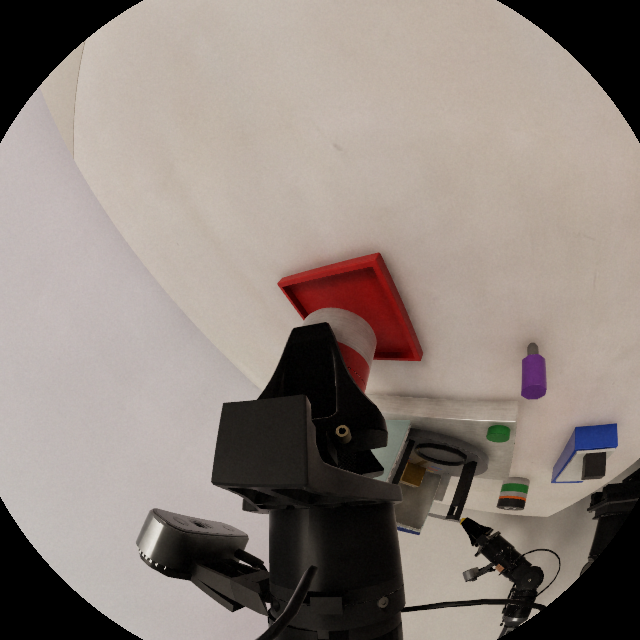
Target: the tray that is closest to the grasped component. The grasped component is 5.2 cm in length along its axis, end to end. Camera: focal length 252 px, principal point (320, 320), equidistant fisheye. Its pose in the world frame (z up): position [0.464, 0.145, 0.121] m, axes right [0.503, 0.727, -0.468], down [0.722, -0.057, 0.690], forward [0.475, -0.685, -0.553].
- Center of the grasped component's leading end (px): (339, 333)
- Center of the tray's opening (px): (347, 322)
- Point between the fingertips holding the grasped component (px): (319, 361)
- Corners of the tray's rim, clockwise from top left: (281, 286), (372, 265), (415, 358), (332, 355)
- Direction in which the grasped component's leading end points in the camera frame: [0.31, -0.70, 0.64]
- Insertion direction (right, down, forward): [0.47, -0.69, 0.55]
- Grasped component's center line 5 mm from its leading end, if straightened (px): (336, 339)
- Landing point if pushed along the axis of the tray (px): (349, 317)
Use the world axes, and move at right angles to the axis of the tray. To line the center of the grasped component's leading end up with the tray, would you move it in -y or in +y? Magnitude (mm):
-y, 4 mm
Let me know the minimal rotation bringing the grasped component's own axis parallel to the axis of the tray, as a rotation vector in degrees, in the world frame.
[10, -3, 0]
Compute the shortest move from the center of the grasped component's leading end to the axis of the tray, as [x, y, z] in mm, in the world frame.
[4.1, -4.0, 0.0]
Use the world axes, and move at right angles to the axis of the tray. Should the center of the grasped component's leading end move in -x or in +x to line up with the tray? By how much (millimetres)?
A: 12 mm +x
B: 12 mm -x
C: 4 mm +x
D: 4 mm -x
C
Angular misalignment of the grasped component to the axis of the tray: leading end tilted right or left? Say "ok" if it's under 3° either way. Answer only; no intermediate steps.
Left
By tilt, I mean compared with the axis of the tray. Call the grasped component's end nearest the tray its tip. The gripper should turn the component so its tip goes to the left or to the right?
So the tip goes to the right.
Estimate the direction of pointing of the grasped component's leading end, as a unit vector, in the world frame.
[-0.05, -0.17, -0.98]
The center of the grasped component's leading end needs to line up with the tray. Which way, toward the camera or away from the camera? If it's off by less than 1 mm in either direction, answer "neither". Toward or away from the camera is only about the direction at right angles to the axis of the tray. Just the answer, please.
Away
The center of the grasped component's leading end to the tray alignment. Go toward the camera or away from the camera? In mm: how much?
Away, 6 mm
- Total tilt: 10°
